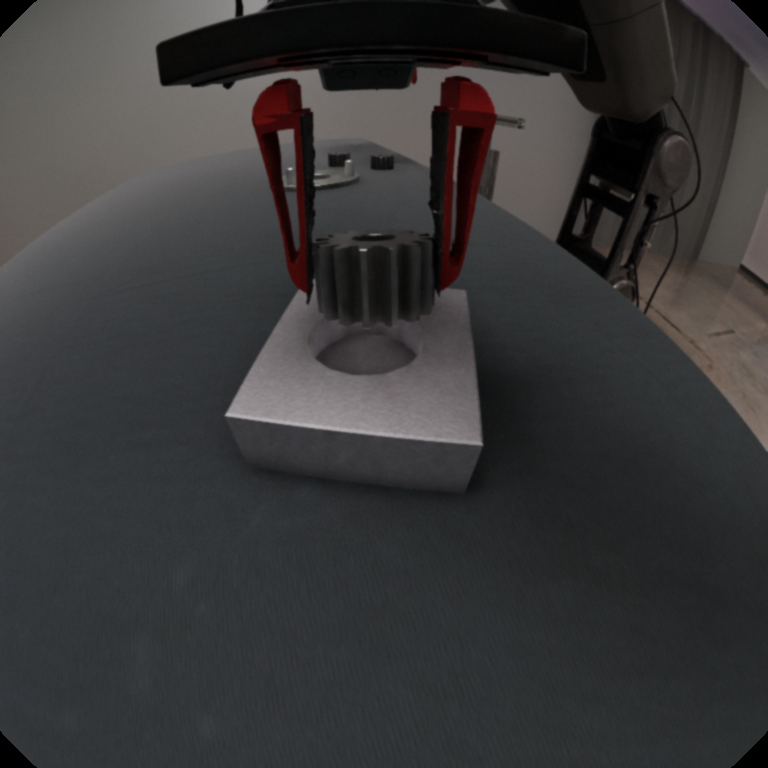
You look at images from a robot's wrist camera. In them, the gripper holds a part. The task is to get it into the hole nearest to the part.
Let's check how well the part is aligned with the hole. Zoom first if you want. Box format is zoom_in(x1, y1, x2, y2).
zoom_in(260, 160, 500, 400)
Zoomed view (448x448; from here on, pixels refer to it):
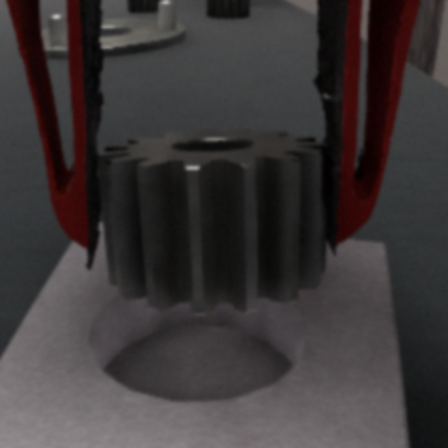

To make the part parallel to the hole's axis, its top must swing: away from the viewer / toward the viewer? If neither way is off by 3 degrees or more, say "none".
Toward

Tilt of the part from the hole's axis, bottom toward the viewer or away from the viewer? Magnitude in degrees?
Toward, 11 degrees

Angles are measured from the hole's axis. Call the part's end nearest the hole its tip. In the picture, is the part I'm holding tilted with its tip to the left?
No

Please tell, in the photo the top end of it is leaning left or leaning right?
left

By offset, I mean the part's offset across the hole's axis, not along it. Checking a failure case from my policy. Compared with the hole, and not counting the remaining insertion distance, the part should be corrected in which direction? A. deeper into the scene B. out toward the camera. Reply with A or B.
B

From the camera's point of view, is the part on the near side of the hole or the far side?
The far side.

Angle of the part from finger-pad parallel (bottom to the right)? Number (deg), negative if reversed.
0
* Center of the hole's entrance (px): [197, 328]
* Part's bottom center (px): [217, 272]
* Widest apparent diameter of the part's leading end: 215 px
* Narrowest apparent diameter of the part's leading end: 75 px
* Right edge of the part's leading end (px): [324, 269]
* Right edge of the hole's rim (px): [306, 328]
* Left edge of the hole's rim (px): [89, 330]
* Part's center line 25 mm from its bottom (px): [212, 147]
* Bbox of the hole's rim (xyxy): [89, 272, 305, 401]
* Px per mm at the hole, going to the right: 4.8
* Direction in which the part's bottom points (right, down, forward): [0.03, 0.84, 0.54]
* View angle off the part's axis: 70 degrees
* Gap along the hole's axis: 12.9 mm
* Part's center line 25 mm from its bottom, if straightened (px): [218, 154]
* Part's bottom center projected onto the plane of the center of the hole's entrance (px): [216, 325]
